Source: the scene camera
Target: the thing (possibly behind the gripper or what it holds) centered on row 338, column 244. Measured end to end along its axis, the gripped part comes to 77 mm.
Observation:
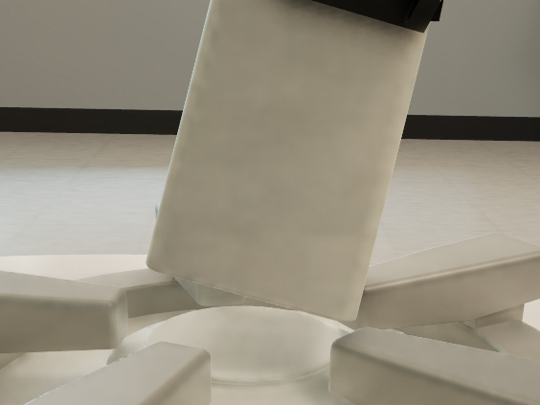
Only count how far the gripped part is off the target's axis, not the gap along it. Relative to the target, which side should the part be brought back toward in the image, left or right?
Left
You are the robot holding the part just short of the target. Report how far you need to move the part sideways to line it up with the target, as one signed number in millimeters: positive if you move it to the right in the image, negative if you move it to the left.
-3 mm
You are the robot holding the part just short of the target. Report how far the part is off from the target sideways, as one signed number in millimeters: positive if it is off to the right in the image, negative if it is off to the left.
+3 mm
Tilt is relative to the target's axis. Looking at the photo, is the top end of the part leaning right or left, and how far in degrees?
Right, 12°
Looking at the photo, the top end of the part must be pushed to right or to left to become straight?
left
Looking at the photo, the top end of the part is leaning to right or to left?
right
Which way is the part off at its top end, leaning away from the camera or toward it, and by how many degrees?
Toward the camera, 4°
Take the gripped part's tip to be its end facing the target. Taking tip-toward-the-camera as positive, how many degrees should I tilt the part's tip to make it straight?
4 degrees
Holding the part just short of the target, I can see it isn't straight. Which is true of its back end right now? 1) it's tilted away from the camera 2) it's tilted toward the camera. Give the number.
2
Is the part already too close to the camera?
Yes
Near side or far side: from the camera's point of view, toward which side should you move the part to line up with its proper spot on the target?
Far side
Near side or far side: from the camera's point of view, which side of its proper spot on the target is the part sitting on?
Near side
